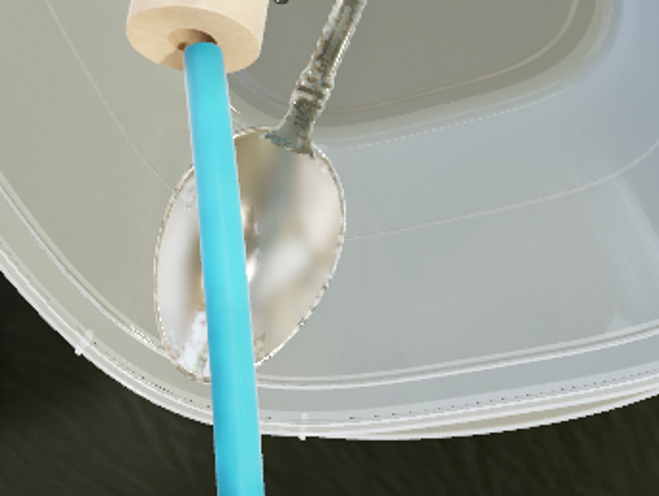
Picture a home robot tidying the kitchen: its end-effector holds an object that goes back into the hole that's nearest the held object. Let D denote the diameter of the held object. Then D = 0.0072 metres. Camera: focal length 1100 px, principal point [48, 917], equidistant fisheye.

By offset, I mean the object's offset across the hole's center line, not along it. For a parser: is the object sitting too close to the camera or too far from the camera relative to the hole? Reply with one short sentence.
It is too far from the camera.
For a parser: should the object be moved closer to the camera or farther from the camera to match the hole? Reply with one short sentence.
It should be moved closer to the camera.
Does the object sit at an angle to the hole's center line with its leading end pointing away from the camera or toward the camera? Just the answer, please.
away
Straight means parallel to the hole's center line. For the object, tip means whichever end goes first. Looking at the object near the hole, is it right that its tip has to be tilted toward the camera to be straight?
Yes
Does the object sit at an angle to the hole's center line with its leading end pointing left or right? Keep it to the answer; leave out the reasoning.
left
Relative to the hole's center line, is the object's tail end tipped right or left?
right
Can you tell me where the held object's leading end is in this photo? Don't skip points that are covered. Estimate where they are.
[202, 50]
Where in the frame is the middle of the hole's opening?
[192, 41]
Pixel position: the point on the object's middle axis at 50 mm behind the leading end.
[226, 287]
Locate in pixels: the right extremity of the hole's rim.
[217, 45]
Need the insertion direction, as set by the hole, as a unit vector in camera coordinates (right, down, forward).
[0.17, -0.96, -0.23]
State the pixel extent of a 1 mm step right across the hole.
5.8
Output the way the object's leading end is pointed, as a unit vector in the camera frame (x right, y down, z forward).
[-0.03, -0.99, -0.12]
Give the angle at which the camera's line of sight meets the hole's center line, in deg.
57.3°
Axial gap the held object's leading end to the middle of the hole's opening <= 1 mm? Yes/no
yes
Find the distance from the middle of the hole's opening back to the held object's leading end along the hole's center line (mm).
0.9 mm
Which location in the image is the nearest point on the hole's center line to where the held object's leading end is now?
[191, 45]
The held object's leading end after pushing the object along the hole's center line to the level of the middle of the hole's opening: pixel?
[203, 47]
